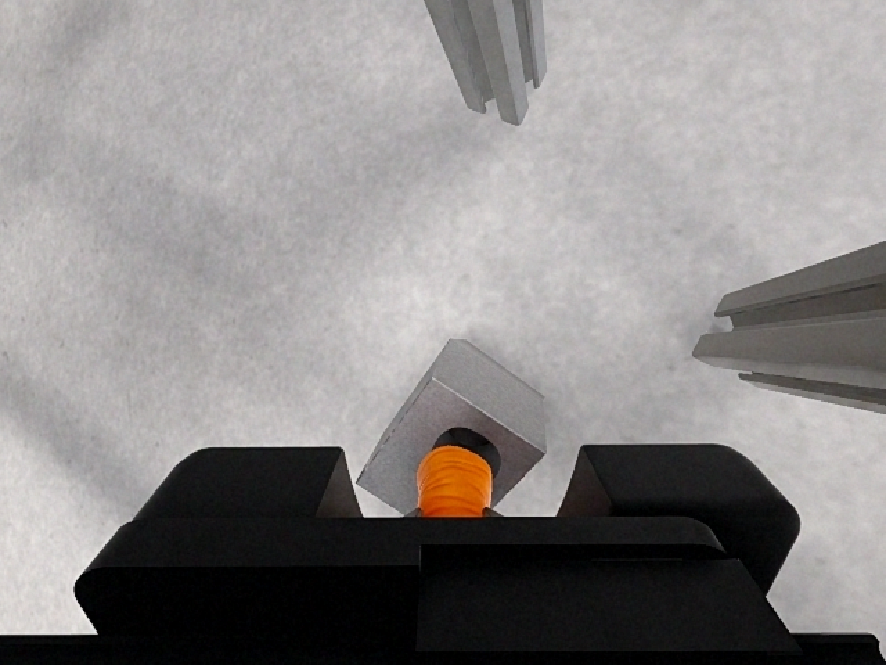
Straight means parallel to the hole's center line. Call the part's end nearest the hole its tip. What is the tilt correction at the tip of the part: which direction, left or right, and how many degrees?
Right, 10°
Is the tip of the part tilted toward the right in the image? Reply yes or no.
no
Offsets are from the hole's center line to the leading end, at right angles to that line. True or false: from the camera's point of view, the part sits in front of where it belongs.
True
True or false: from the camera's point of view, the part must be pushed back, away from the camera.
True
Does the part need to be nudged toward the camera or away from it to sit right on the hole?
Away from it
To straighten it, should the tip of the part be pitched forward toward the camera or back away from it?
The tip should be pitched back away from the camera.
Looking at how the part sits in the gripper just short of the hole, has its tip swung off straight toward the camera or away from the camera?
Its tip has swung 4° toward the camera.
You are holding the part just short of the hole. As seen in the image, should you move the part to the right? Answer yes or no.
Yes
